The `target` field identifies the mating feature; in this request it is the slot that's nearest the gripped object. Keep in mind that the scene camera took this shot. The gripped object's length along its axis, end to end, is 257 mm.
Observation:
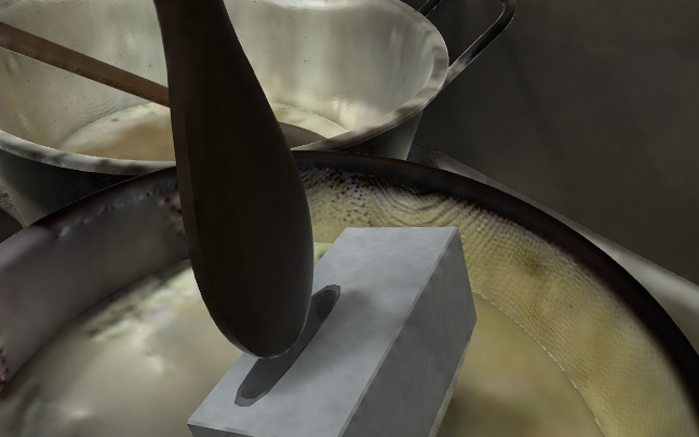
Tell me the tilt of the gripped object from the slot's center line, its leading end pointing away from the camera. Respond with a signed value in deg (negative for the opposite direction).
3

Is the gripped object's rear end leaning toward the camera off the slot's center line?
Yes

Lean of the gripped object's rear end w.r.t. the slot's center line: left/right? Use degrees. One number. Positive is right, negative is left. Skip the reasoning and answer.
3

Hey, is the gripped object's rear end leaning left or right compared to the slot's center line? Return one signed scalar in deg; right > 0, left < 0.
3

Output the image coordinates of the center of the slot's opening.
[292, 338]

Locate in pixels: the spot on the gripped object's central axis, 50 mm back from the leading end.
[228, 147]

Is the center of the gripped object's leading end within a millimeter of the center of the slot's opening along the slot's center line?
Yes

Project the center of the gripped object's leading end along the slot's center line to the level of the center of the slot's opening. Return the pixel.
[289, 343]

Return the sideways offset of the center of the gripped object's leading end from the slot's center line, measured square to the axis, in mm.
1.6 mm
